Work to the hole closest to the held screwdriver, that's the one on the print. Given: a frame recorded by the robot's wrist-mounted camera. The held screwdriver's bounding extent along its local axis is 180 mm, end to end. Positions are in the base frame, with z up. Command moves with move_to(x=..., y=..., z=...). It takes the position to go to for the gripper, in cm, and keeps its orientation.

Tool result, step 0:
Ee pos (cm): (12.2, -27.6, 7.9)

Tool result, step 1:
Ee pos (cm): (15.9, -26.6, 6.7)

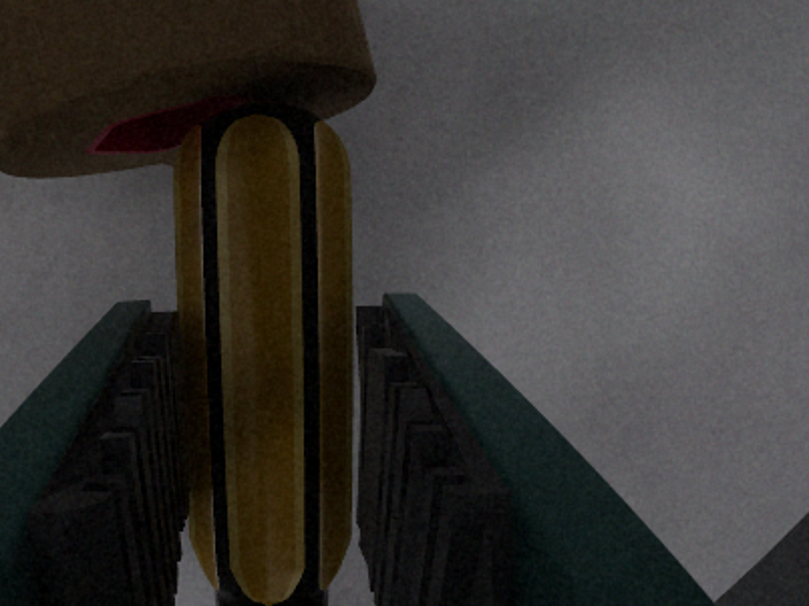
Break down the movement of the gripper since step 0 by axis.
(3.7, 1.0, -1.2)
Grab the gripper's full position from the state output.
(15.9, -26.6, 6.7)
